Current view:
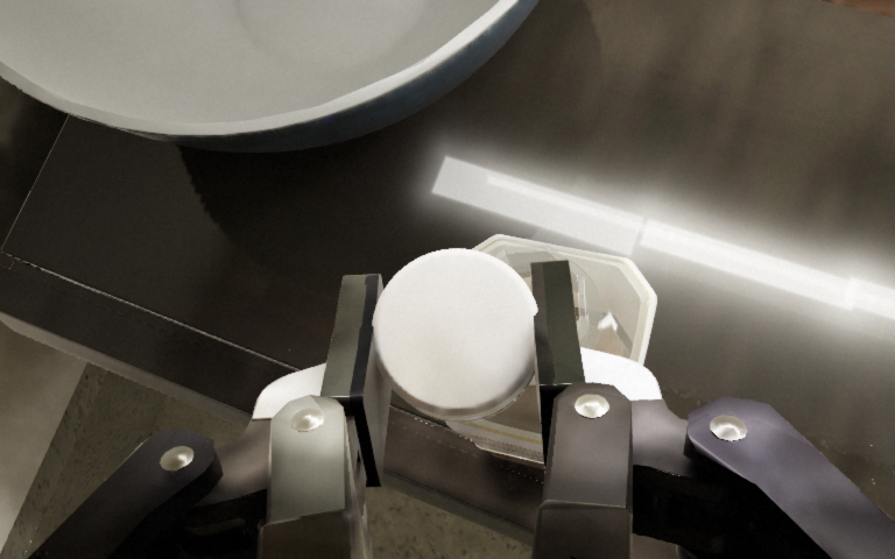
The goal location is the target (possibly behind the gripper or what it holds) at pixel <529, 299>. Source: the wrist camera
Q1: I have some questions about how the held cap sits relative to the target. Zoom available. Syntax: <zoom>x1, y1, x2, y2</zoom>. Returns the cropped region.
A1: <zoom>320, 170, 660, 510</zoom>
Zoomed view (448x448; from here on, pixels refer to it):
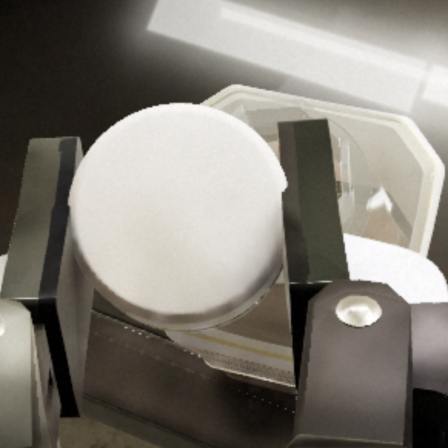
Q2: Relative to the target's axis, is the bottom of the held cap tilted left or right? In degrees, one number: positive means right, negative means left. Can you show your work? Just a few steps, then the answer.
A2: Bottom at (187, 228)
20 mm back along its center line: (177, 215)
If it were straight, that would be at (168, 203)
The difference has a component of 9.3 px right
At about 7.37 px/mm, that's 9.3 / 7.37 = 1.3 mm
Its top leans asin(1.3 / 20) = 4° that way, so its bottom points left
Final answer: -4
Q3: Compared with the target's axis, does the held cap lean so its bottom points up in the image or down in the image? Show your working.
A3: Bottom at (187, 228)
20 mm back along its center line: (177, 215)
If it were straight, that would be at (168, 203)
The difference has a component of 11.7 px down in the image
At about 7.29 px/mm, that's 11.7 / 7.29 = 1.6 mm
Its top leans asin(1.6 / 20) = 5° that way, so its bottom points up in the image
Final answer: up
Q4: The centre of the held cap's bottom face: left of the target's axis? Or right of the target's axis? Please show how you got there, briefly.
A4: Bottom at (187, 228), target at (276, 170)
Gap along the axis ≈ 17.2 mm
Pushed straight on, it lands at (200, 245)
Its miss has a component of 77.0 px left
Scale that way ≈ 6.0 px/mm
Offset = 77.0 / 6.0 = 12.8 mm
Final answer: left
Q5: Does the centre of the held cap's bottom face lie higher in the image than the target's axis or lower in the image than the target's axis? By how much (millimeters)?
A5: lower, 12.3 mm
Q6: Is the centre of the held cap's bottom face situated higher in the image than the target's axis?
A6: no
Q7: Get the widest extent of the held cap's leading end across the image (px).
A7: 209 px
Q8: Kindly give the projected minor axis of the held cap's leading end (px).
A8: 204 px
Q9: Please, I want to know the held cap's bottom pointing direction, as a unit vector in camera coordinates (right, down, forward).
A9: [0.08, 0.16, 0.98]
